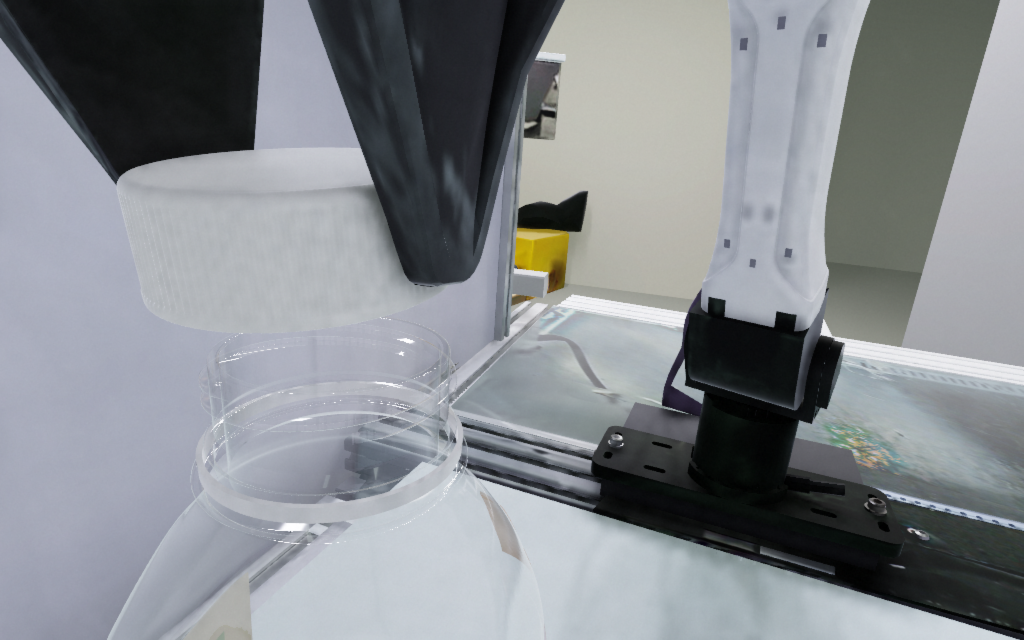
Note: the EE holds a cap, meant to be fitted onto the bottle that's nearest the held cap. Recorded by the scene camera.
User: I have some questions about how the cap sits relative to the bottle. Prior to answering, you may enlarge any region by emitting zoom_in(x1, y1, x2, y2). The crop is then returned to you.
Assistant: zoom_in(60, 60, 560, 560)
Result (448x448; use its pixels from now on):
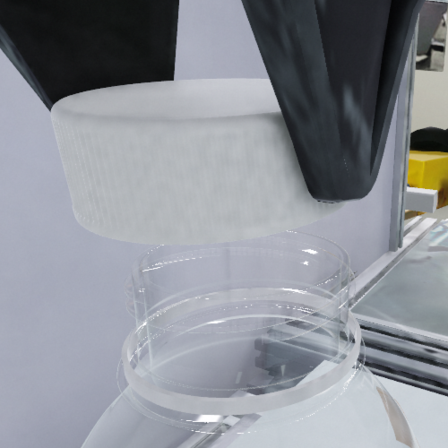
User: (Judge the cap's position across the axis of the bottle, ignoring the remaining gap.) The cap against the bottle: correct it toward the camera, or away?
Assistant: away
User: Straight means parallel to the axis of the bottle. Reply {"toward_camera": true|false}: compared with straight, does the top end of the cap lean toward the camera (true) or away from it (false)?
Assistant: {"toward_camera": true}
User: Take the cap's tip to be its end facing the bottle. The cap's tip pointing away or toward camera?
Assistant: away
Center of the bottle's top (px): [247, 256]
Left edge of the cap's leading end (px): [79, 203]
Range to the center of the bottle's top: 9.6 cm
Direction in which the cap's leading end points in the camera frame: [-0.01, 0.92, 0.40]
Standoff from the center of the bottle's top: 13 mm
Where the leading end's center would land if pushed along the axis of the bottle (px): [228, 264]
